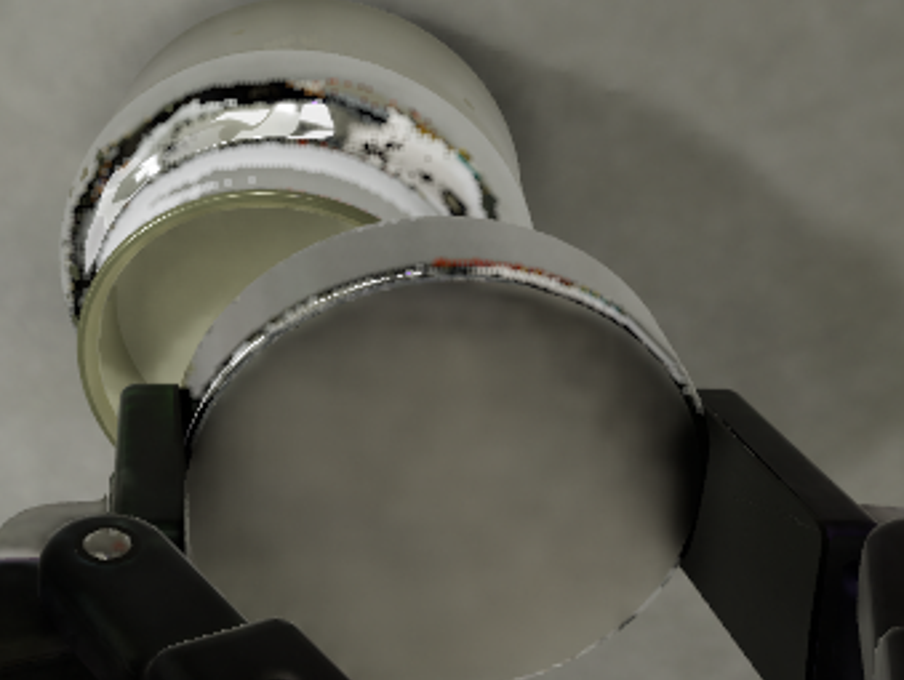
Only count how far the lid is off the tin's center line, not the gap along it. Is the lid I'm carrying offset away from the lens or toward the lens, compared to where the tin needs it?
It's offset toward the lens.
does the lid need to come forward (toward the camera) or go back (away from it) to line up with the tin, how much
back, 9.9 mm
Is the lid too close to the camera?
Yes.
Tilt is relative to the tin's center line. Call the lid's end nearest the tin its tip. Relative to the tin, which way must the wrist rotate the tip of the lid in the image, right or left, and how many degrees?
Right, 9 degrees
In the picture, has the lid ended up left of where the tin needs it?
No
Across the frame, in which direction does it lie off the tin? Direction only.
right
